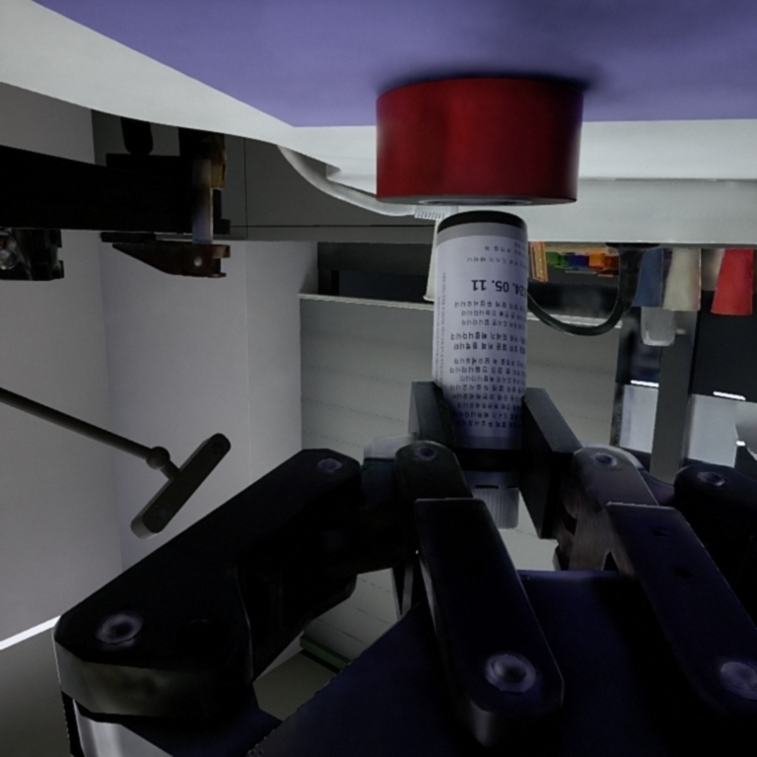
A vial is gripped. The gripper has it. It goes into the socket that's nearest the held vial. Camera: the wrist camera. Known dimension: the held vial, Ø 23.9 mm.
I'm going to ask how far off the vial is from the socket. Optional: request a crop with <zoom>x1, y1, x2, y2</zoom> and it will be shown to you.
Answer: <zoom>310, 110, 700, 500</zoom>
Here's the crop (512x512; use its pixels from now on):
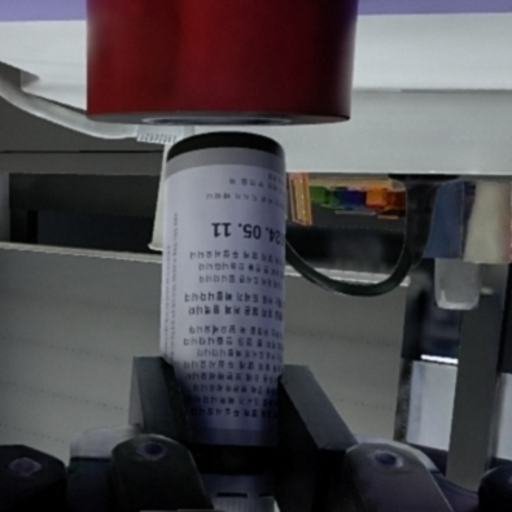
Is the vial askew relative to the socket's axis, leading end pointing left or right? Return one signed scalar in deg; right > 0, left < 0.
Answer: -1
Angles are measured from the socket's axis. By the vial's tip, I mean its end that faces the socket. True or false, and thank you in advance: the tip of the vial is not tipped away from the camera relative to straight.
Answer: False
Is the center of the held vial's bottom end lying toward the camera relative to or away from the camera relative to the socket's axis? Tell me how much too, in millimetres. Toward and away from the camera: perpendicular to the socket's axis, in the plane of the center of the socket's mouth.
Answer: Unclear from this view: somewhere between 7.0 mm toward and 16.0 mm away. I'd look again from closer, or from another side.
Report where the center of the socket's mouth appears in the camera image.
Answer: x=216, y=121
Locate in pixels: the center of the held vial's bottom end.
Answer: x=225, y=149
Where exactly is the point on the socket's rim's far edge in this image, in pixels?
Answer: x=216, y=124
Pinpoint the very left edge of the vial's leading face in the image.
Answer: x=166, y=150
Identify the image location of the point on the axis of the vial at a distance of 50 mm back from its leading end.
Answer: x=219, y=398
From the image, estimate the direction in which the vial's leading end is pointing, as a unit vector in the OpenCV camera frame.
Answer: [0.04, -0.99, 0.11]
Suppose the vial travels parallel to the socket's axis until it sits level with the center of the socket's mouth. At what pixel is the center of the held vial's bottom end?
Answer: x=226, y=121
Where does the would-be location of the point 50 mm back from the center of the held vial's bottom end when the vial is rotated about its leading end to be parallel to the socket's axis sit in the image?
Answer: x=214, y=390
